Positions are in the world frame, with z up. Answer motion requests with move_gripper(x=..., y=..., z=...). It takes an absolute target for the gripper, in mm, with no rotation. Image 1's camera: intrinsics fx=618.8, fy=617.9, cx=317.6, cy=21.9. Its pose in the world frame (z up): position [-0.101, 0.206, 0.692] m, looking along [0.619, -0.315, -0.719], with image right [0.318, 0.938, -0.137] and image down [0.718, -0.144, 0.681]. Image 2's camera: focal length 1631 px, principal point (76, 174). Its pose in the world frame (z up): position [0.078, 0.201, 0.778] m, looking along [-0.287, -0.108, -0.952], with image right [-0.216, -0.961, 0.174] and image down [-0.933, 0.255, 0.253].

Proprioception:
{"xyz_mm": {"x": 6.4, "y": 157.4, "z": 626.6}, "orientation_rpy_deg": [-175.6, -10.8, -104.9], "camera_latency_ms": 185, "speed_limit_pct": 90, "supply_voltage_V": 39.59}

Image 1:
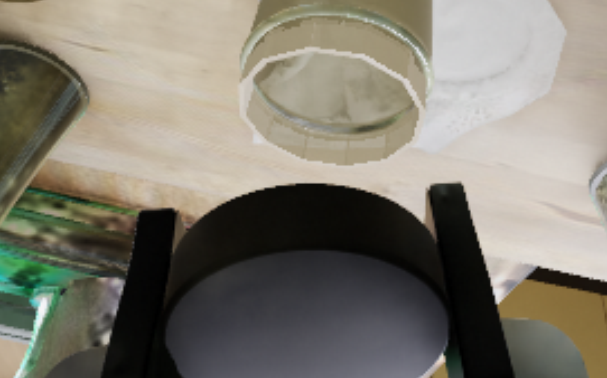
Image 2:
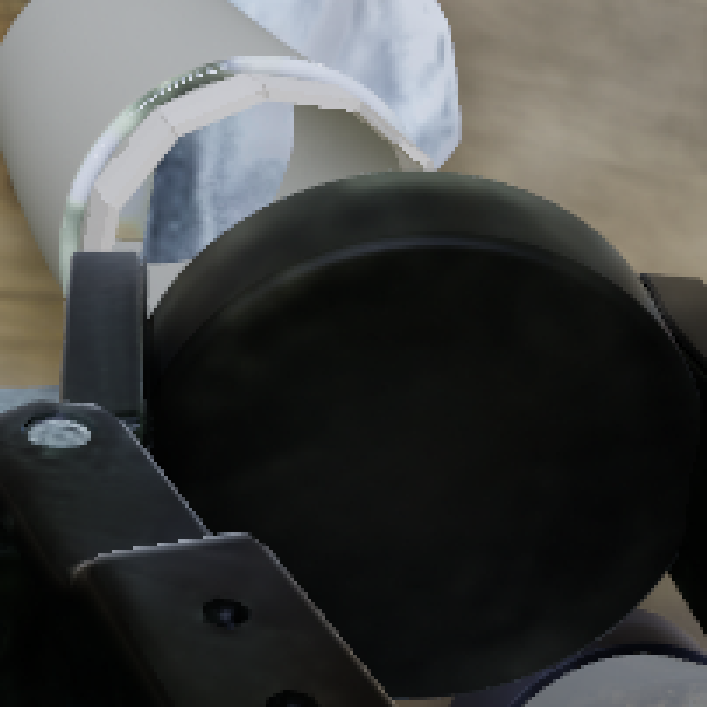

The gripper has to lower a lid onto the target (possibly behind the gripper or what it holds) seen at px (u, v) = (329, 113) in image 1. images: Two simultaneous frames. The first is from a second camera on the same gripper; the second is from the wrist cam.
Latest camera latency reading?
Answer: 185 ms

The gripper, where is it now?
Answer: {"x": 6.4, "y": 157.4, "z": 626.6}

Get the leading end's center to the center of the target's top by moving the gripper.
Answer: move_gripper(x=6.6, y=156.8, z=587.3)
